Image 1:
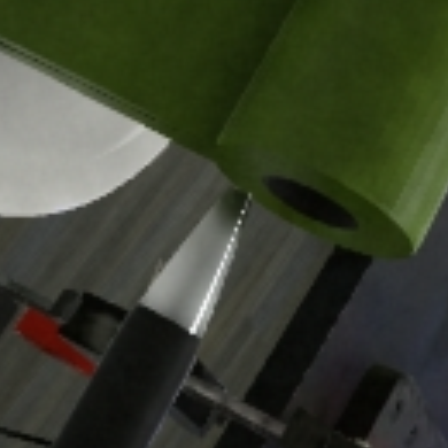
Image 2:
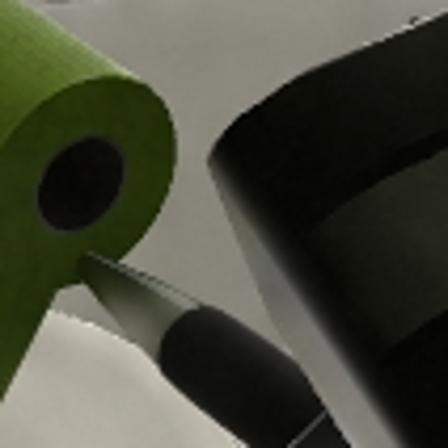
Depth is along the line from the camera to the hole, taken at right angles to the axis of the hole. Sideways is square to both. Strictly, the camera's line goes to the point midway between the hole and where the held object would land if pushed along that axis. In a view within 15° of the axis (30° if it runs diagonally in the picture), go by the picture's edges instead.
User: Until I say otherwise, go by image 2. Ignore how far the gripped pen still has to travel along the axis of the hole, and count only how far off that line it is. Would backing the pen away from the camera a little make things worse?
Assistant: Yes
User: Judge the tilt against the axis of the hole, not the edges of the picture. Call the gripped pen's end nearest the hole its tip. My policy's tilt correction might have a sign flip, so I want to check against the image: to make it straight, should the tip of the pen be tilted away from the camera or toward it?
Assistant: The tip should be tilted away from the camera.
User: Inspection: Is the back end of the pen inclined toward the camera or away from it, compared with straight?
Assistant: The back end is inclined 4° away from the camera.
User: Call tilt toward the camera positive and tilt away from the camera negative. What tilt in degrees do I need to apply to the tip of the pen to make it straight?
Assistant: -4°
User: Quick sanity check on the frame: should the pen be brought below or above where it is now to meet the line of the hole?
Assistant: Above
